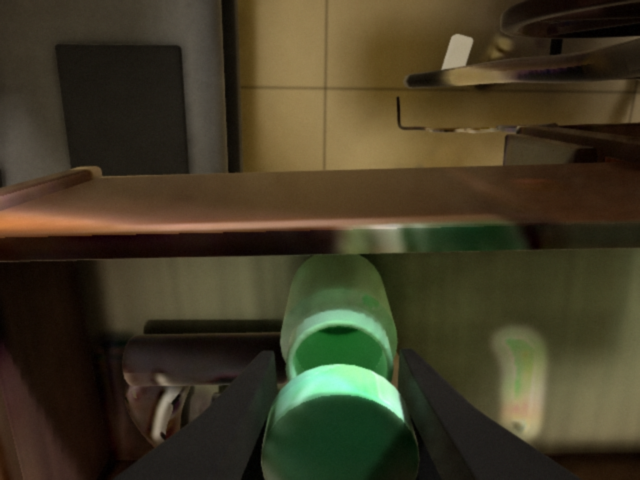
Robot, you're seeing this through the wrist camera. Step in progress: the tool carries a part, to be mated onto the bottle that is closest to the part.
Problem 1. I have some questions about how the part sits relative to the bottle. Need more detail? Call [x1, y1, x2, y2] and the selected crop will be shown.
[200, 190, 490, 480]
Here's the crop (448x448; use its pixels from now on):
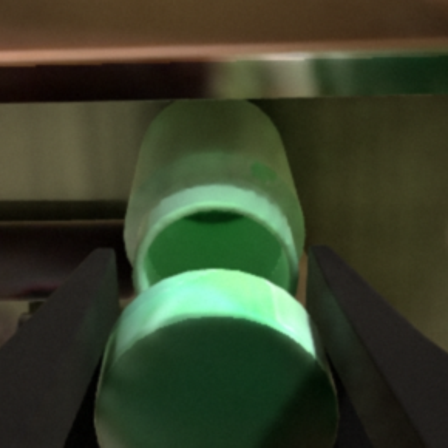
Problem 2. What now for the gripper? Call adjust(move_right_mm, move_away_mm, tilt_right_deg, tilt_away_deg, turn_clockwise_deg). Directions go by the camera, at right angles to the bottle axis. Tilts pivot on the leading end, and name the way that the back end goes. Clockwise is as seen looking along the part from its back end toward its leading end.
adjust(0.5, -5.1, -1, 1, 0)
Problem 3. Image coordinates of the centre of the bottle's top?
x=215, y=279
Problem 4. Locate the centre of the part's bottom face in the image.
x=214, y=365
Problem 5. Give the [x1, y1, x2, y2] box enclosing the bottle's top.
[131, 202, 299, 351]
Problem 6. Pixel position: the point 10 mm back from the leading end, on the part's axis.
x=216, y=417
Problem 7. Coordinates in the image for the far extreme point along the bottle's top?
x=217, y=351
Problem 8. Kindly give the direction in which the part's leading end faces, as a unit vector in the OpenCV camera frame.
[0.01, -0.27, 0.96]
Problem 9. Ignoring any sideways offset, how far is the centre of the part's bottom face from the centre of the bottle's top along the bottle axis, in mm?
12.8 mm
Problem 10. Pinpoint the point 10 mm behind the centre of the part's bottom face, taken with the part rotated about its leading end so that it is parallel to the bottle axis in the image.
x=215, y=418
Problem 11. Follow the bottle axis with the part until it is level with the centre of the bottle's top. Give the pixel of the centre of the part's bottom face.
x=213, y=309
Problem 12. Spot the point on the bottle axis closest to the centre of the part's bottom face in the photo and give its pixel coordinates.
x=217, y=331
